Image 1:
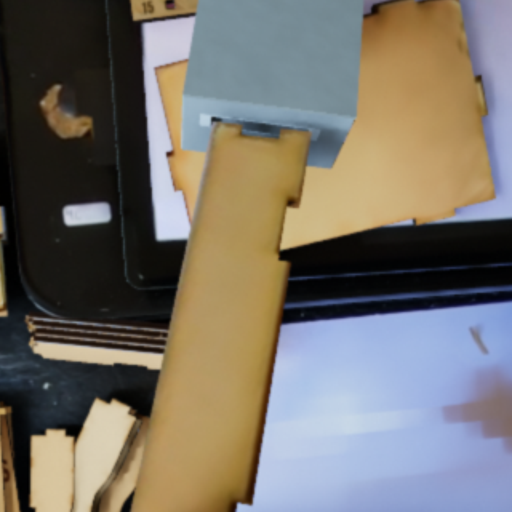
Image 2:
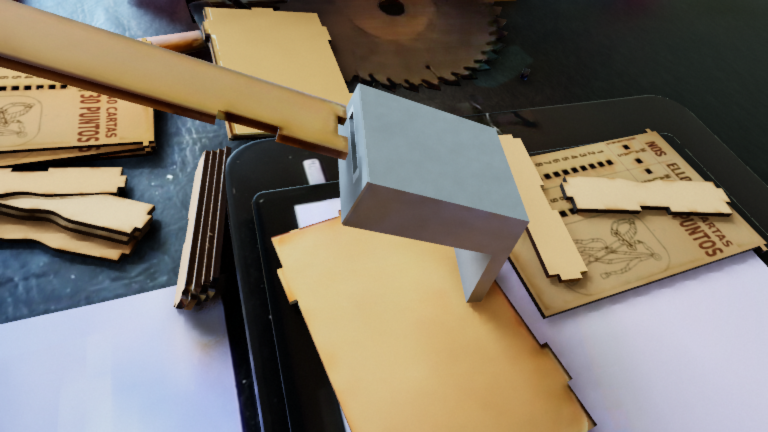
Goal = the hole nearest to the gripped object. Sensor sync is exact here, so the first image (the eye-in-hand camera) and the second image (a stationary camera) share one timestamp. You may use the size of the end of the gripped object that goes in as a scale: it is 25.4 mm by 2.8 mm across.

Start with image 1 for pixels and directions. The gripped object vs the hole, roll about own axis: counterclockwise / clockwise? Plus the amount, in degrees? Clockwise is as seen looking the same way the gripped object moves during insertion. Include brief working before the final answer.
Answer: Across its leading end, its midline runs from [212, 125] to [311, 135]
Matched to the hole, that would run from [213, 121] to [309, 138]
So it's rolled about 6° counterclockwise
Answer: counterclockwise, 6°

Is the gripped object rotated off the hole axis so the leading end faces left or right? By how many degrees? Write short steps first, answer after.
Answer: Leading end at [261, 130]
50 mm back along its center line: [227, 310]
If it were straight, that would be at [240, 310]
The difference has a component of 12.5 px left
At about 4.28 px/mm, that's 12.5 / 4.28 = 2.9 mm
Its back end leans asin(2.9 / 50) = 3° that way, so its leading end points right
Answer: right, 3°

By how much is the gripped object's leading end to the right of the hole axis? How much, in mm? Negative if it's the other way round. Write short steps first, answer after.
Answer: Leading end at [261, 130], hole at [259, 127]
Gap along the axis ≈ 3.8 mm
Pushed straight in, it lands at [262, 118]
Its miss has a component of 2.6 px right
Scale that way ≈ 3.82 px/mm
Offset = 2.6 / 3.82 = 0.7 mm
Answer: 0.7

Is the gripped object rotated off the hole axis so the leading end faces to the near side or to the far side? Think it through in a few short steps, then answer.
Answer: Leading end at [261, 130]
50 mm back along its center line: [227, 310]
If it were straight, that would be at [240, 310]
The difference has a component of 2.3 px to the far side
At about 1.59 px/mm, that's 2.3 / 1.59 = 1.4 mm
Its back end leans asin(1.4 / 50) = 2° that way, so its leading end points to the near side
Answer: near side

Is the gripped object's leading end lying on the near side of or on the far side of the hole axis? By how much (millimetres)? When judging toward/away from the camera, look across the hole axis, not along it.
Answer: near side, 3.4 mm
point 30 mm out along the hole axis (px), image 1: [247, 227]
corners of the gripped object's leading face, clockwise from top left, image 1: [212, 121], [311, 131], [310, 139], [213, 129]
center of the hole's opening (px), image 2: [353, 141]
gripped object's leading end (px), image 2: [345, 131]
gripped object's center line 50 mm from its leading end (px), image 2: [169, 79]
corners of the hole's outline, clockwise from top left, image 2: [352, 110], [357, 167], [353, 175], [349, 118]
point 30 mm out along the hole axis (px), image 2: [256, 114]
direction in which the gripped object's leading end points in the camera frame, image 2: [0.92, 0.22, 0.33]
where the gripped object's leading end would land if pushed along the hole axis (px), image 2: [357, 134]
